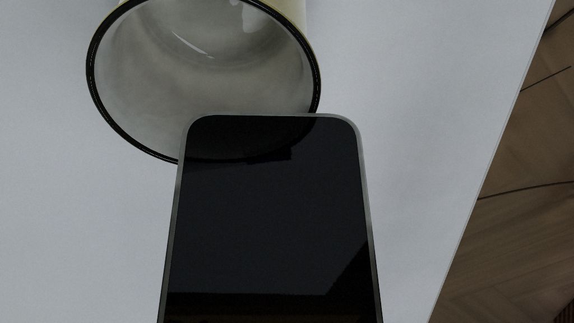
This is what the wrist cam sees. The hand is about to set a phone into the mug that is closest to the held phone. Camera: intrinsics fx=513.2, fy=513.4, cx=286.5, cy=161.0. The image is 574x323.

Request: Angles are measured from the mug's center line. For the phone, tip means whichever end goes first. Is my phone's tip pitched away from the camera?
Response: No.
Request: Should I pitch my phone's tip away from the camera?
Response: Yes.
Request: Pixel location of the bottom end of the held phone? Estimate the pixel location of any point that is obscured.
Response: (272, 117)
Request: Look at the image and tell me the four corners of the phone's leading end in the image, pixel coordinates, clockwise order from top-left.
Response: (200, 110), (343, 112), (340, 124), (202, 122)
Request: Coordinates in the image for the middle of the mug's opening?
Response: (205, 93)
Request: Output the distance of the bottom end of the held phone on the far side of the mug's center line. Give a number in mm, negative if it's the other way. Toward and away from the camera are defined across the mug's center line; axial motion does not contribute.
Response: 9
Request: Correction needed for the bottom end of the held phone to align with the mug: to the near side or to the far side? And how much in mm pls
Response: near side, 9 mm
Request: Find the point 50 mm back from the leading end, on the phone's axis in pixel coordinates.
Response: (271, 219)
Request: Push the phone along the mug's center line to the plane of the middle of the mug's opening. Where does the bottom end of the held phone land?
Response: (272, 115)
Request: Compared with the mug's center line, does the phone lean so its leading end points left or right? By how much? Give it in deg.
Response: left, 1 degree
